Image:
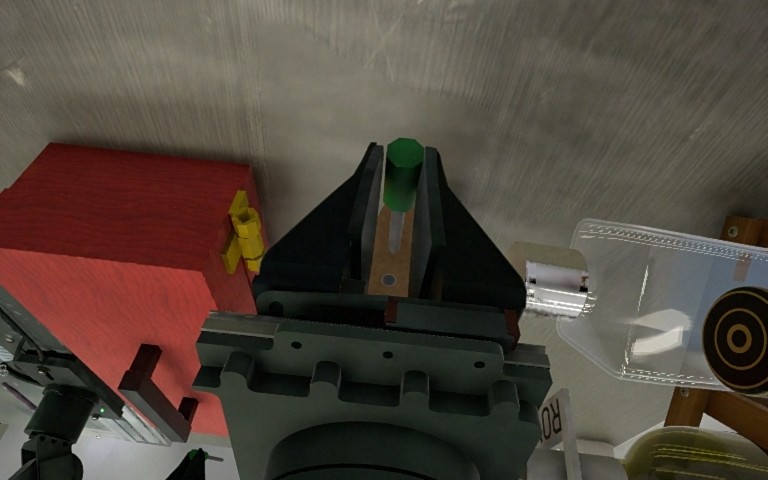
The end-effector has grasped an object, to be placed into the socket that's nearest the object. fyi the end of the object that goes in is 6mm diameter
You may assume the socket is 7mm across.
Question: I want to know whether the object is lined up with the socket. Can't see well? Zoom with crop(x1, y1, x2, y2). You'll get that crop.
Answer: crop(350, 200, 470, 320)
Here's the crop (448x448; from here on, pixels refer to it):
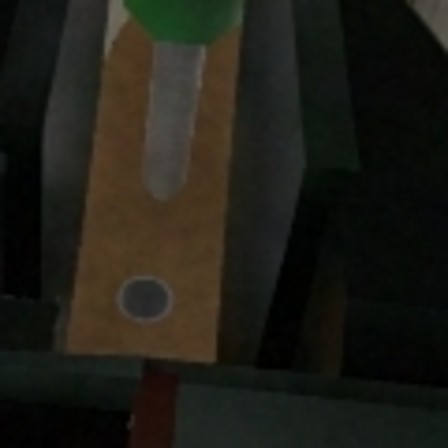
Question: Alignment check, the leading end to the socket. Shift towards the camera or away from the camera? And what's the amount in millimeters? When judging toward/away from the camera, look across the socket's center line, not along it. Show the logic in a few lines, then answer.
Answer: Leading end at [162, 190], socket at [145, 298]
Gap along the axis ≈ 16.9 mm
Pushed straight in, it lands at [153, 261]
Its miss has a component of 37.9 px away from the camera
Scale that way ≈ 5.7 px/mm
Offset = 37.9 / 5.7 = 6.6 mm
Final answer: 6.6 mm towards
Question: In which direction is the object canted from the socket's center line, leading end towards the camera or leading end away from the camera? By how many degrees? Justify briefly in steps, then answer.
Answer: Leading end at [162, 190]
30 mm back along its center line: [176, 77]
If it were straight, that would be at [180, 43]
The difference has a component of 31.8 px towards the camera
At about 6.0 px/mm, that's 31.8 / 6.0 = 5.3 mm
Its tail end leans asin(5.3 / 30) = 10° that way, so its leading end points away from the camera
Final answer: 10° away
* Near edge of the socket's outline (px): [142, 319]
